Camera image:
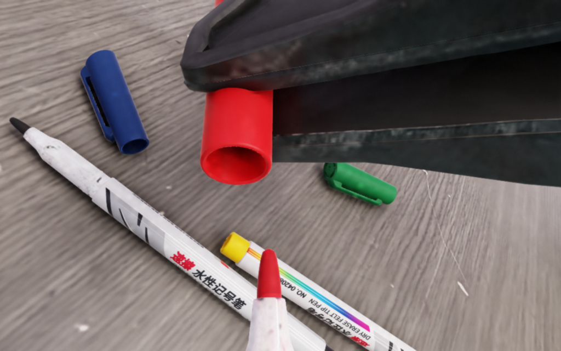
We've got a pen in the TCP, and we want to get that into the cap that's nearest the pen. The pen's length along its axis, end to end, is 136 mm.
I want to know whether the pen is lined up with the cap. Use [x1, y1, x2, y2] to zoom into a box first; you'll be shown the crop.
[60, 31, 380, 351]
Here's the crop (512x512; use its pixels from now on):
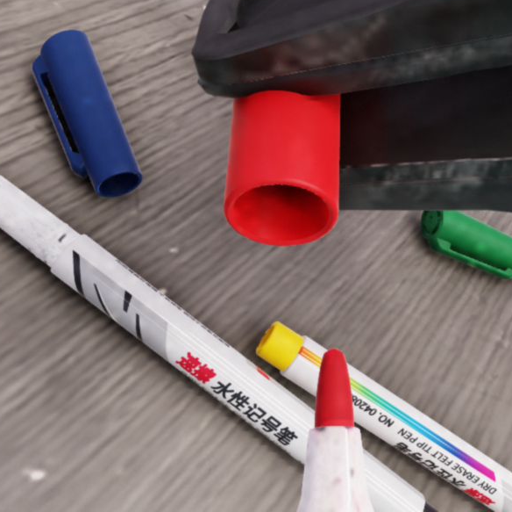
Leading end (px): (333, 348)
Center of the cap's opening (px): (280, 216)
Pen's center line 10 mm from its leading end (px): (334, 465)
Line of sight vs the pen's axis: 77 degrees
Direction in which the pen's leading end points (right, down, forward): [-0.02, -0.92, 0.40]
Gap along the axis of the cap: 11 mm
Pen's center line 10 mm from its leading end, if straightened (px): (333, 461)
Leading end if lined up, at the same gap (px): (275, 323)
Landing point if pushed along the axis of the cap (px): (333, 247)

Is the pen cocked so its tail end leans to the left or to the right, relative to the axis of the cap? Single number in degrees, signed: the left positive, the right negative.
-1

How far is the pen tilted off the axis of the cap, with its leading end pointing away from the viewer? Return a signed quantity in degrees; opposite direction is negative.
-11

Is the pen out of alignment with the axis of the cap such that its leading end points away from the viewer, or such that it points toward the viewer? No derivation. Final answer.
Toward

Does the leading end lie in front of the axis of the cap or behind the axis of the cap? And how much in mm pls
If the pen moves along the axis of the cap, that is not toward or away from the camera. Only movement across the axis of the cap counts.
Behind, 5 mm

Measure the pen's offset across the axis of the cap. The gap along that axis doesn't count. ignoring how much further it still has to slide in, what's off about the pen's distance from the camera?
it's too far

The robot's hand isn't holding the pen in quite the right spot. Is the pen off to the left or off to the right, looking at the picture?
It's off to the right.

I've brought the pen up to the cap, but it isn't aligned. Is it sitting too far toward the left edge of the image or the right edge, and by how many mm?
The right edge, 5 mm
